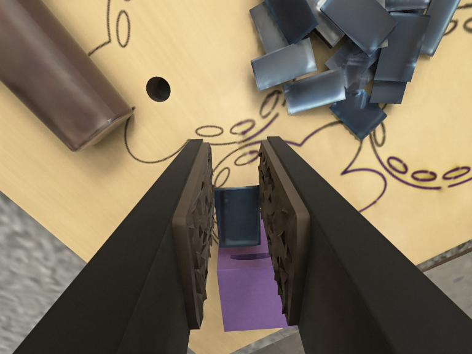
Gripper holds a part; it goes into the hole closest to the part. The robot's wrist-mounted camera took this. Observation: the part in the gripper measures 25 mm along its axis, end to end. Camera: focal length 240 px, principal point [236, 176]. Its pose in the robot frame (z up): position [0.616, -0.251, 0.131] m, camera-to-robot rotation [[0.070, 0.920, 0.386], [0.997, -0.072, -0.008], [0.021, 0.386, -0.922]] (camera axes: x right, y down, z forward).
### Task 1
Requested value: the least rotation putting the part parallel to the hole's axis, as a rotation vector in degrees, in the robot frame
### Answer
[0, -1, 0]

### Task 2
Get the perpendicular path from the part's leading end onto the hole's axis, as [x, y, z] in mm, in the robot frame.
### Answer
[0.0, 4.7, -3.6]

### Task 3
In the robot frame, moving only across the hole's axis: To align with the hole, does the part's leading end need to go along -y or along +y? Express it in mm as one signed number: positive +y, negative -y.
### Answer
5

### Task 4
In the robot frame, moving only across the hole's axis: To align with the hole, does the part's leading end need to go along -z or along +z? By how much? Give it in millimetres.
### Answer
-z, 4 mm

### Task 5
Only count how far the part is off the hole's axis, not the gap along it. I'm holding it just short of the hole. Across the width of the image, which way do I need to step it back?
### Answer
To the right.

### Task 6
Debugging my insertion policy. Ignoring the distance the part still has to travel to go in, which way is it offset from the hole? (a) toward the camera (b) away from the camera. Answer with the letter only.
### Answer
a

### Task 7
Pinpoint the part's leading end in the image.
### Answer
[240, 246]

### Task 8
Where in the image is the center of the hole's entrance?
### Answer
[252, 256]

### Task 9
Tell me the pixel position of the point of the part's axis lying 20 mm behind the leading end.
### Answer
[237, 199]

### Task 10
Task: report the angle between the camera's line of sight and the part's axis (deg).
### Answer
51°

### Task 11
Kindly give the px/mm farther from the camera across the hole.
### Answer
1.7

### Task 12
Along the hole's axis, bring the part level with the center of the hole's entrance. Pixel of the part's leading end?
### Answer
[241, 263]

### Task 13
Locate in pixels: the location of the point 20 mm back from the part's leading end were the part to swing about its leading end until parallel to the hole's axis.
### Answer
[236, 199]
